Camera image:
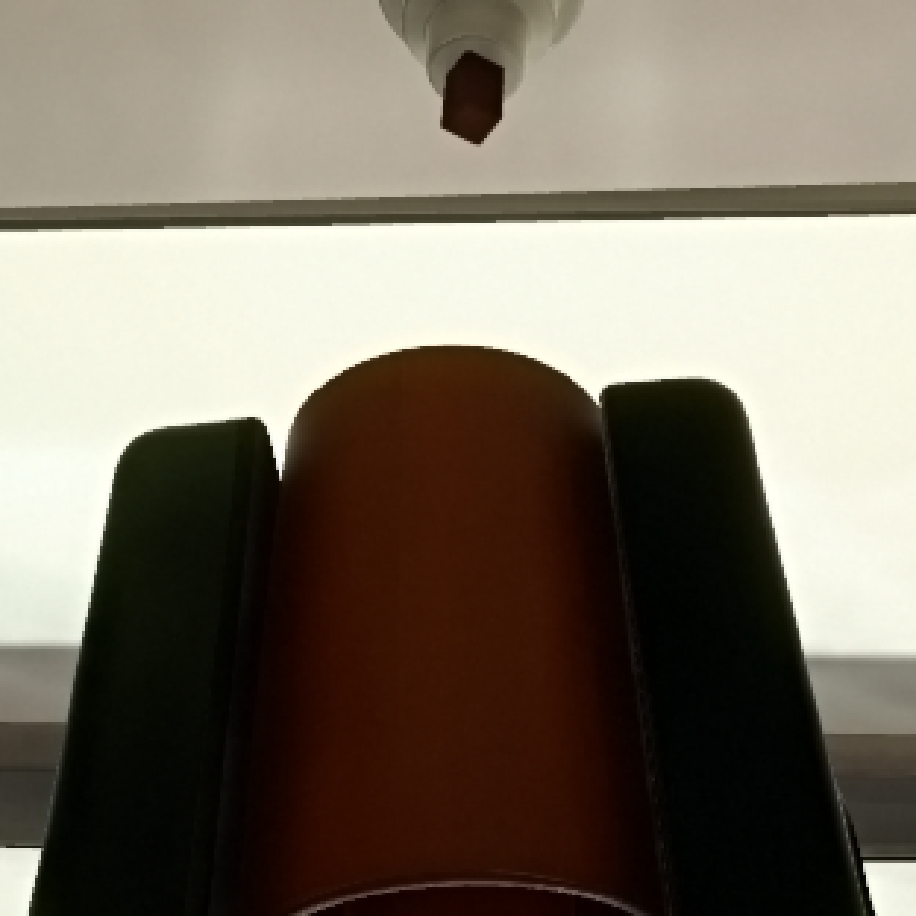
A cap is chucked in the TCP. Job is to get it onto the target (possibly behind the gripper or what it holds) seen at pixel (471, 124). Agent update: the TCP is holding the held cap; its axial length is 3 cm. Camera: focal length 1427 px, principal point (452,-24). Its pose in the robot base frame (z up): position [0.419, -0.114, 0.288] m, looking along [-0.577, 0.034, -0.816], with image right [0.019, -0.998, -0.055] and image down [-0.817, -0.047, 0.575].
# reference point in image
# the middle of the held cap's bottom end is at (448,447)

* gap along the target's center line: 30.5 mm
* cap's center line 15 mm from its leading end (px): (454,716)

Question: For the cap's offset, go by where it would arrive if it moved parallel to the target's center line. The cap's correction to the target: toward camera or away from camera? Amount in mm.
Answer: Away from camera, 2.7 mm.

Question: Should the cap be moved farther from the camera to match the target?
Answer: Yes

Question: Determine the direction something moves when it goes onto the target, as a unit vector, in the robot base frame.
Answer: [0.00, 0.00, -1.00]
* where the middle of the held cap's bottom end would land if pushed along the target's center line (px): (472,96)

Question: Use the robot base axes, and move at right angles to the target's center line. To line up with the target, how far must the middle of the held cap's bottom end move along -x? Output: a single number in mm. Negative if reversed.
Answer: 2.7

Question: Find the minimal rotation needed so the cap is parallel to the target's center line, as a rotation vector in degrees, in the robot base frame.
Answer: [-5, 1, 0]
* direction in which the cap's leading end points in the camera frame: [-0.02, -0.59, 0.81]
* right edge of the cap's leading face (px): (609,448)
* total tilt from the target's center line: 5°
